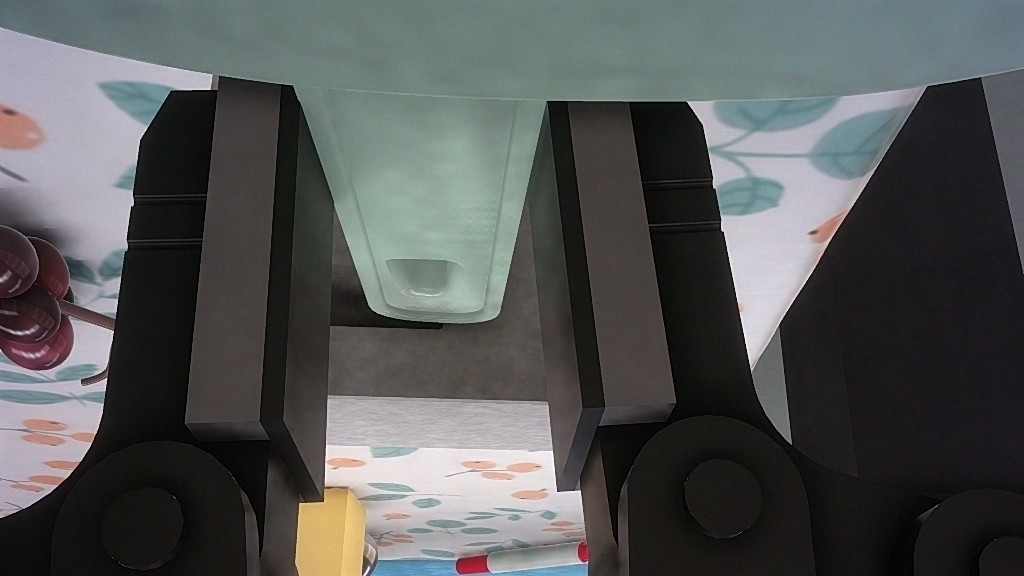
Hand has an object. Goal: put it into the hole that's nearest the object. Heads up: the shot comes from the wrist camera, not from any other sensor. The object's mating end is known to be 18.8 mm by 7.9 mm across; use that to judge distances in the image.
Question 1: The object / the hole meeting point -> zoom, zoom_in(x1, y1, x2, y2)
zoom_in(170, 0, 710, 540)
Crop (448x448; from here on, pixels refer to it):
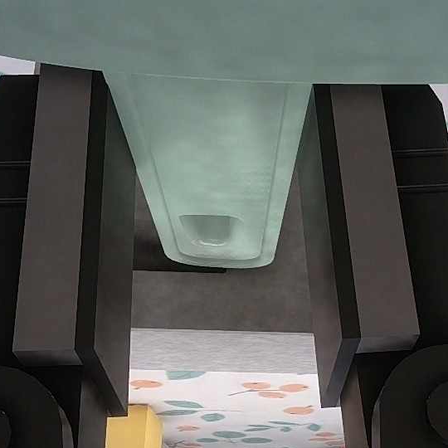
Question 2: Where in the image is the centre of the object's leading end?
(220, 246)
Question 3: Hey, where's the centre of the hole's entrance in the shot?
(169, 245)
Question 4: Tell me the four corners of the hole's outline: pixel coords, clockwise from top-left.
(113, 218), (228, 222), (226, 273), (107, 269)
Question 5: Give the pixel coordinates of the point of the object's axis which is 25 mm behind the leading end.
(222, 203)
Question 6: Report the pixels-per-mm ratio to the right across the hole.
5.6
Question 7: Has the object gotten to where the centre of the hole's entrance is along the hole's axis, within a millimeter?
Yes
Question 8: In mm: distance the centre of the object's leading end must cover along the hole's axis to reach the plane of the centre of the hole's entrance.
0.5 mm
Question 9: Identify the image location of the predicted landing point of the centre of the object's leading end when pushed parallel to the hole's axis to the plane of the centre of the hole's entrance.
(220, 248)
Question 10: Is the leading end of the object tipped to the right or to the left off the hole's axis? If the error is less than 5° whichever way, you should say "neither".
neither
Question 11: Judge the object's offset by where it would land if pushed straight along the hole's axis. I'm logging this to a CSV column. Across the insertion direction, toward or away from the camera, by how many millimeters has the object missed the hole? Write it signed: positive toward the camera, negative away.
1.2
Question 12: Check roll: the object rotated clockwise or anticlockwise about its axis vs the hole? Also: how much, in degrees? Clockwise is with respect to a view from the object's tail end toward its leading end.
1° clockwise
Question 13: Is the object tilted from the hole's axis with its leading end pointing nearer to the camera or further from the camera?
Further
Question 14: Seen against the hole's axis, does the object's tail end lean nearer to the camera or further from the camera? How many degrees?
8° nearer
